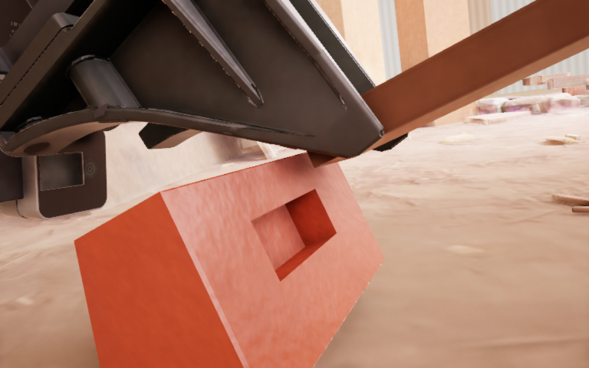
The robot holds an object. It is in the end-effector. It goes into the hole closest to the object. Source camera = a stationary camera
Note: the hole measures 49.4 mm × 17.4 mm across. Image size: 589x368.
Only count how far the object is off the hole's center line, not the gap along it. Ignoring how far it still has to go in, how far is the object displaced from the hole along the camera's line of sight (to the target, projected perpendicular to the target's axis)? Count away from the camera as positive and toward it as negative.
+23.3 mm
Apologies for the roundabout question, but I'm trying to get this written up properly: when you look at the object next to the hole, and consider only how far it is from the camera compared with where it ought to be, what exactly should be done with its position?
Move it closer to the camera
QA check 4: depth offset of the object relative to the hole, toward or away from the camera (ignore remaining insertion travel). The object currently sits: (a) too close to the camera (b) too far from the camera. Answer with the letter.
b
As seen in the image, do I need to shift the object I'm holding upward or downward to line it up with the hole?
downward
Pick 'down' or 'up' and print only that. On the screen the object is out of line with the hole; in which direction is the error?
up
